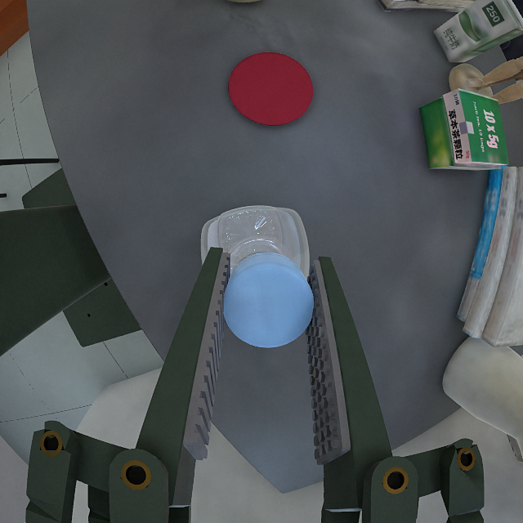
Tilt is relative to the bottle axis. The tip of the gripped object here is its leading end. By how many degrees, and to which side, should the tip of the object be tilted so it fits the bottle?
3° to the left
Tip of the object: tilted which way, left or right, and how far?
3° to the right
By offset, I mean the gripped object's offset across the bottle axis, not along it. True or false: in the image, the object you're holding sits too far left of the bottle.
False
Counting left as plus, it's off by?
-1.1 mm
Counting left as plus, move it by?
1.1 mm
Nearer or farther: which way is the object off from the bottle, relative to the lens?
Farther
